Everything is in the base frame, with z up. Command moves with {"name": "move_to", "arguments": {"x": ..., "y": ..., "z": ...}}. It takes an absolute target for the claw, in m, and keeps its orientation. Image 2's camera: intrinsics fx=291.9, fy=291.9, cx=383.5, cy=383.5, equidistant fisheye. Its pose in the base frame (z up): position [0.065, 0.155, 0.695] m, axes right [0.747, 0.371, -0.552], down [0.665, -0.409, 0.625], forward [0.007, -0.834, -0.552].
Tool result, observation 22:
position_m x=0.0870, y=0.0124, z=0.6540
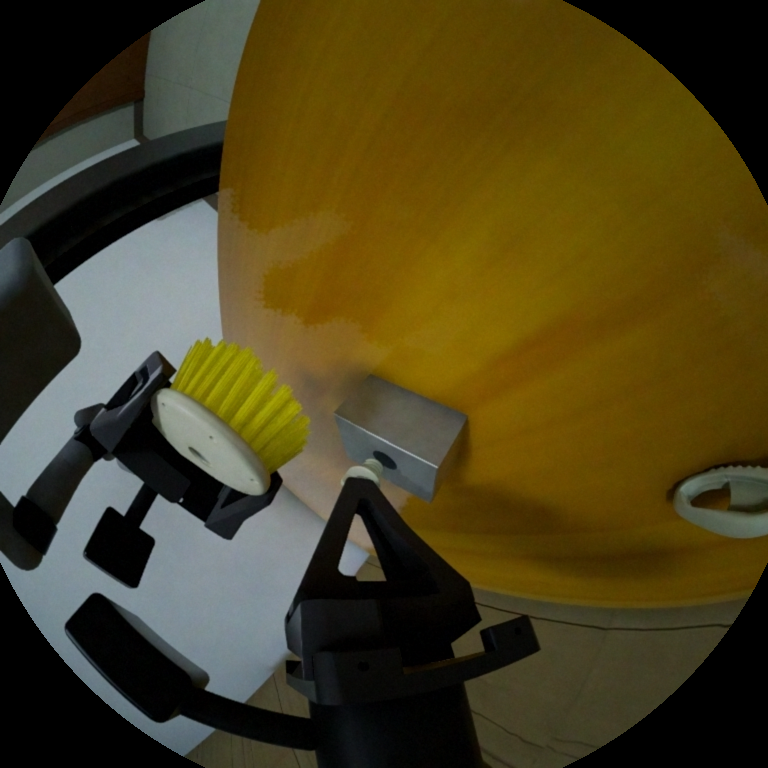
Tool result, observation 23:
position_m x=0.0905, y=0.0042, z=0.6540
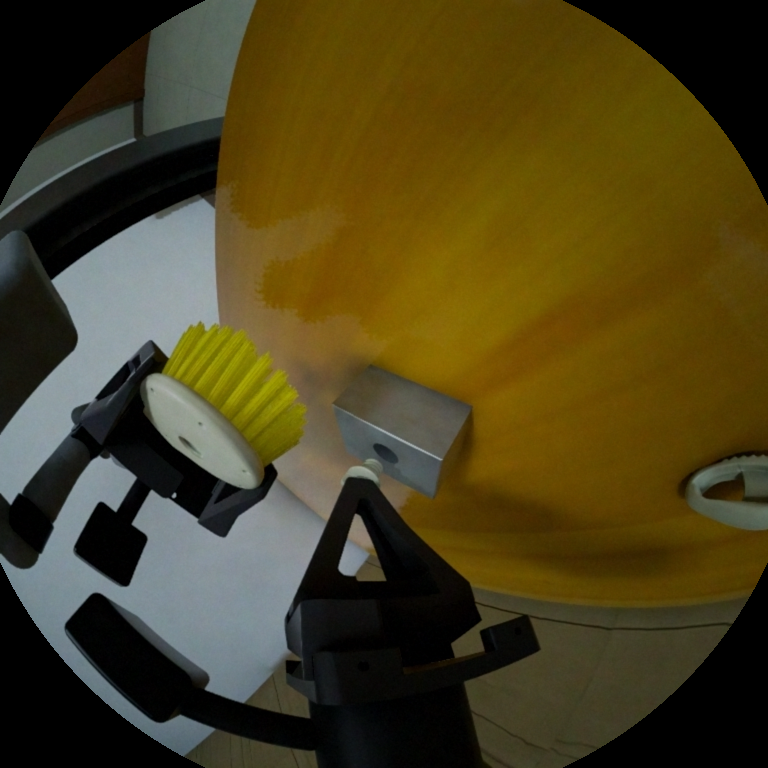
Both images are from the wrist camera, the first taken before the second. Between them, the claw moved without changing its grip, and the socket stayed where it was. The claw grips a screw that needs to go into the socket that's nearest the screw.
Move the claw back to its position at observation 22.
{"name": "move_to", "arguments": {"x": 0.0870, "y": 0.0124, "z": 0.6540}}
